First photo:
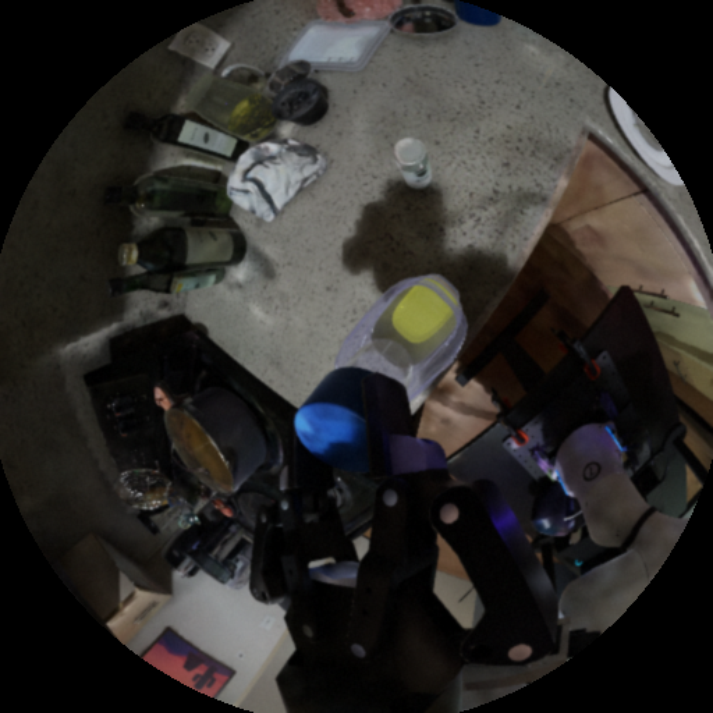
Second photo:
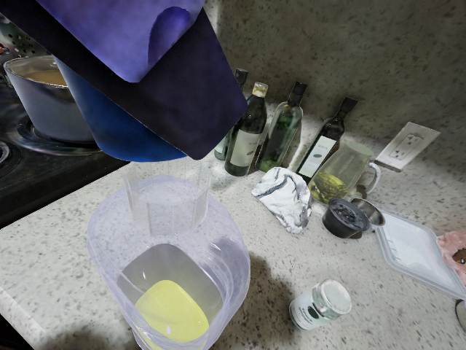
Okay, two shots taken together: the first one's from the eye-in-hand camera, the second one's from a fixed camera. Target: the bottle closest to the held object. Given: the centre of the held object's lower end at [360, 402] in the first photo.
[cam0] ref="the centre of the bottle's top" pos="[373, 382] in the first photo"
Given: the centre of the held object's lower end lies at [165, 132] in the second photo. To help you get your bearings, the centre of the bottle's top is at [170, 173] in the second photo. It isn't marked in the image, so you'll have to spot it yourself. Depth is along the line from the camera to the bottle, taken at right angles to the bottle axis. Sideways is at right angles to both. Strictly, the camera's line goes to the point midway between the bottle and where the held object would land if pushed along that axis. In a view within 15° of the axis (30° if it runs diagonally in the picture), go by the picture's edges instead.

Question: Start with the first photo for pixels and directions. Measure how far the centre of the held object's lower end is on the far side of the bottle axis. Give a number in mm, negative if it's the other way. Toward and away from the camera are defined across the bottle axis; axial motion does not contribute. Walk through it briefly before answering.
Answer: The first photo: leading end at [360, 402], bottle at [373, 382]
The second photo: leading end at [165, 132], bottle at [170, 173]
Let g be the gap along the axis, d the offset away from the first photo's camera, and s the offset to the right in the first photo
s ≈ 0.5 mm
In the first photo it looks 11.5 mm out along the axis: 0.5 g + 0.87 d = 11.5
In the second photo it looks 15.2 mm out along the axis: 0.76 g + 0.43 d - 0.48 s = 15.2
Solving: g = 19.0 mm, d = 2.3 mm
So: 2.3
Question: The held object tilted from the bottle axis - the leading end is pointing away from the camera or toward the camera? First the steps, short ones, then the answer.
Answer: If it were straight, the held object would be seen about 35° from end-on
It's seen about 45° from end-on
Its tail end leans 45 - 35 = 10° away from the camera, so its leading end points toward the camera
So: toward
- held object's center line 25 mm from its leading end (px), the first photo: [339, 440]
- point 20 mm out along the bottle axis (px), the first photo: [361, 399]
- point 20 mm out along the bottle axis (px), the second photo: [171, 131]
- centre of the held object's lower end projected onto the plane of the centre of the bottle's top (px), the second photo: [165, 171]
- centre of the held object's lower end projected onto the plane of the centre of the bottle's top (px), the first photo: [372, 385]
